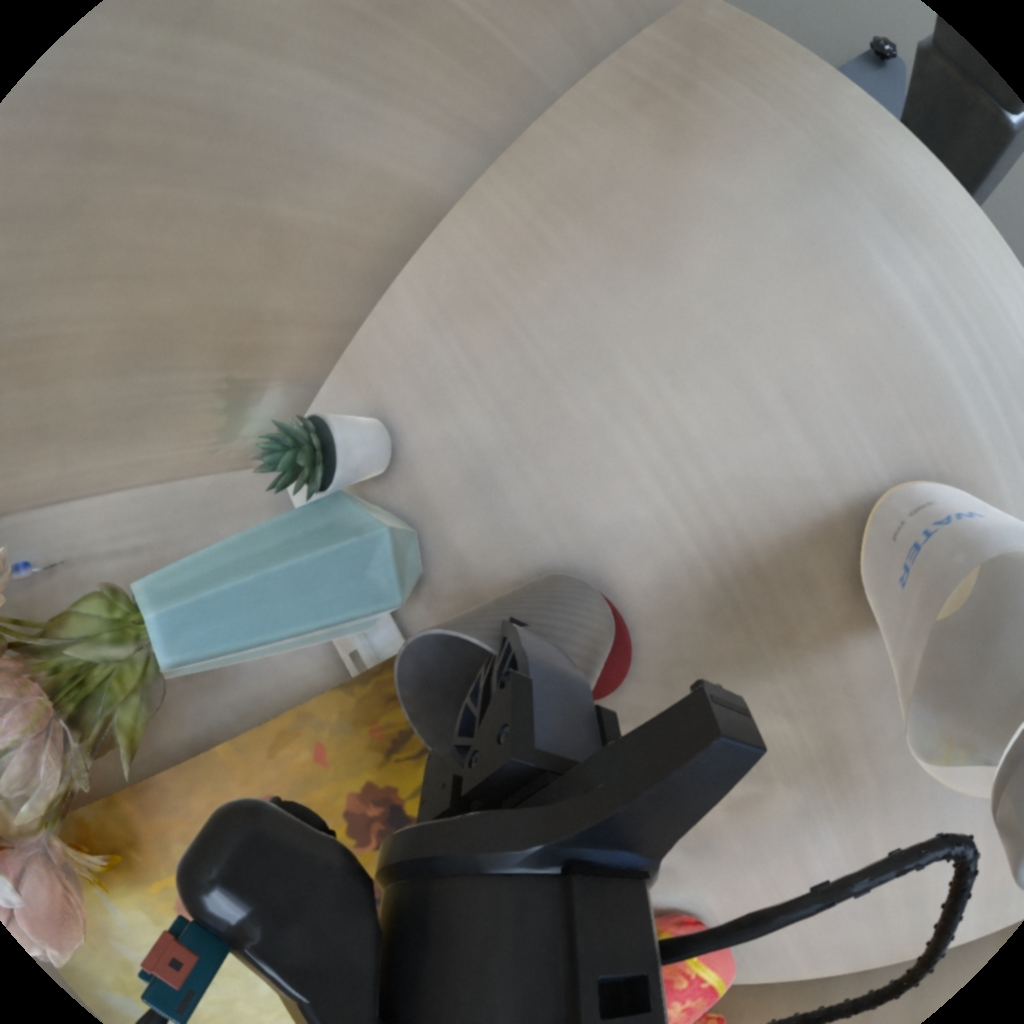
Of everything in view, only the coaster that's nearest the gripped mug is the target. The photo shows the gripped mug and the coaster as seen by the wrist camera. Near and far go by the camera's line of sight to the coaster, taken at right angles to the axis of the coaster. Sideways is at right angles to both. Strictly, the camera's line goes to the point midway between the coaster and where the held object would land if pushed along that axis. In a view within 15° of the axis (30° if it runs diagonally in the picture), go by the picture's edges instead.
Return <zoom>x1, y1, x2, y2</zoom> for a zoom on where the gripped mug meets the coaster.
<zoom>430, 350, 800, 720</zoom>
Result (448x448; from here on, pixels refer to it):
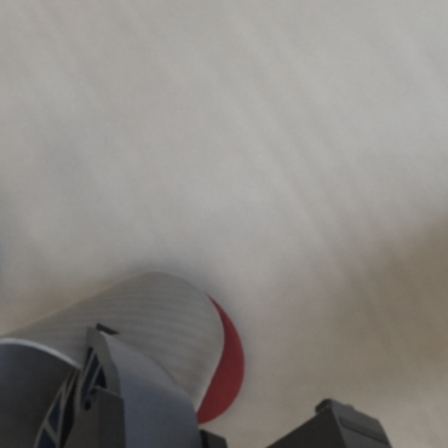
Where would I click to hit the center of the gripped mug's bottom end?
[165, 327]
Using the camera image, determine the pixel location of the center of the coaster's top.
[163, 355]
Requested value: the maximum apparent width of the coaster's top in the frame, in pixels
166 px
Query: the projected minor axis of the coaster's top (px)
132 px
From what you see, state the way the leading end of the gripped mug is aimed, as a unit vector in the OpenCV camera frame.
[0.51, -0.23, 0.83]
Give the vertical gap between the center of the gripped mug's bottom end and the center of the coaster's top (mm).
3.9 mm
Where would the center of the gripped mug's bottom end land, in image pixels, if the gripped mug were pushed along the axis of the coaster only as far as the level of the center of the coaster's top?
[168, 324]
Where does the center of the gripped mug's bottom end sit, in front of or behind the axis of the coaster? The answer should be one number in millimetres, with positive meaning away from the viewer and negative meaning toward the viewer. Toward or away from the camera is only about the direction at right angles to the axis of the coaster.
-16.4
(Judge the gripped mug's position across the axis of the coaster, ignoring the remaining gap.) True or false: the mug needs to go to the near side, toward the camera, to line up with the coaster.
False
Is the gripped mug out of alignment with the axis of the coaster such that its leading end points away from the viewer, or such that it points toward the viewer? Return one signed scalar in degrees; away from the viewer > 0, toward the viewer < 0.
0
